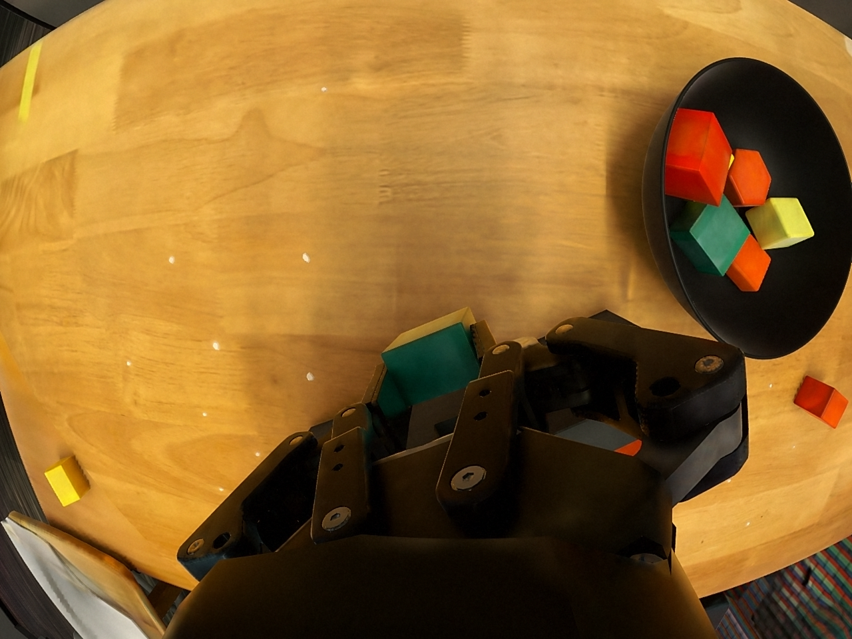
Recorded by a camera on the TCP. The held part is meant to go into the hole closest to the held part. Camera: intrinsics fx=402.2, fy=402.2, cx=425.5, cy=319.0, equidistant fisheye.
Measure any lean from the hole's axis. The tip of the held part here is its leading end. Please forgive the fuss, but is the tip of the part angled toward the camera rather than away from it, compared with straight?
Yes
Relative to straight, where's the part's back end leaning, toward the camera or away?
It's leaning away from the camera.
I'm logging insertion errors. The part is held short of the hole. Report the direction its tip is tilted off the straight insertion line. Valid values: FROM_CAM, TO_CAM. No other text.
TO_CAM
